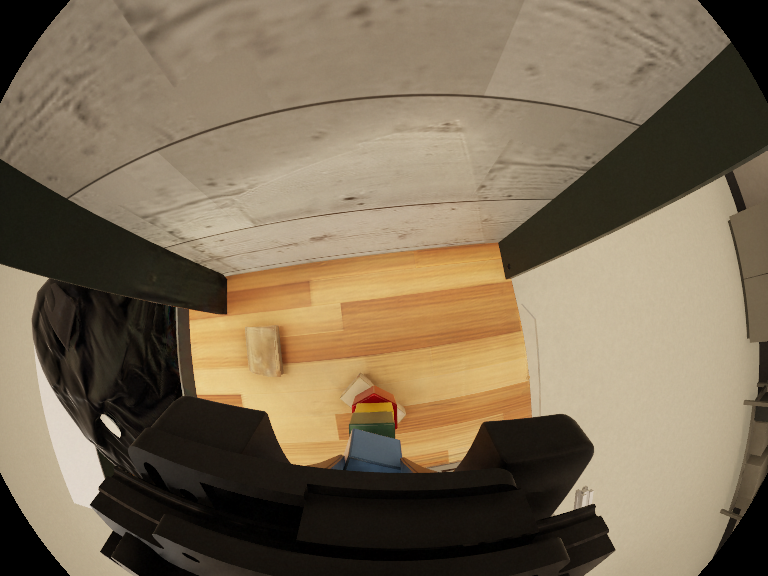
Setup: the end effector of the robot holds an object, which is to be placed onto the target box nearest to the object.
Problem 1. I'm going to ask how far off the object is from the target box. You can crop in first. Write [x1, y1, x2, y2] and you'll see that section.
[310, 410, 420, 520]
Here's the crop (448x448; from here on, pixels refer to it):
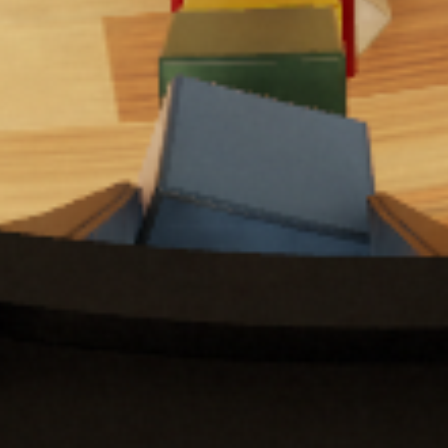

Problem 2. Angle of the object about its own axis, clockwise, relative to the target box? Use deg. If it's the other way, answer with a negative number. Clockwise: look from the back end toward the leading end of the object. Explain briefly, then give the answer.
Across its leading end, its midline runs from [146, 150] to [336, 198]
Matched to the target box, that would run from [143, 175] to [341, 173]
So it's rolled about 19° clockwise
Final answer: +19

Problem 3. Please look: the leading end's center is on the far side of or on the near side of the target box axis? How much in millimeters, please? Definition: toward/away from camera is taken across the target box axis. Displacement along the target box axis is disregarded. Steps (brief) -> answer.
Leading end at [242, 176], target box at [254, 140]
Gap along the axis ≈ 13.7 mm
Pushed straight on, it lands at [244, 142]
Its miss has a component of 3.1 px to the far side
Scale that way ≈ 5.73 px/mm
Offset = 3.1 / 5.73 = 0.5 mm
Final answer: far side, 0.5 mm

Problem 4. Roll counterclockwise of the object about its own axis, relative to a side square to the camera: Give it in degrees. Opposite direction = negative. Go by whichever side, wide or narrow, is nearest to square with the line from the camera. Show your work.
Across its leading end, its midline runs from [146, 150] to [336, 198]
Square to the camera, that would run from [143, 169] to [341, 180]
So it's rolled about 14° clockwise
Final answer: -14

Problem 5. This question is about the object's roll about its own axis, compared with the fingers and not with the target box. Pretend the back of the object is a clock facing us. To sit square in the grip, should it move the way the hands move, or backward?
It should move backward, 15°.

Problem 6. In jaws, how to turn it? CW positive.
-15°

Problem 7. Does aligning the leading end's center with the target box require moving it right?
yes

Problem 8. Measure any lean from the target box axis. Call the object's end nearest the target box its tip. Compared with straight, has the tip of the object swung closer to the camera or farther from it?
closer

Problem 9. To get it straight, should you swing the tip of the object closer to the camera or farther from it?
farther
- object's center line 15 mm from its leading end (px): [238, 240]
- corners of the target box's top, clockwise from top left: [156, 57], [345, 53], [349, 215], [165, 219]
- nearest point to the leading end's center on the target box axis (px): [253, 173]
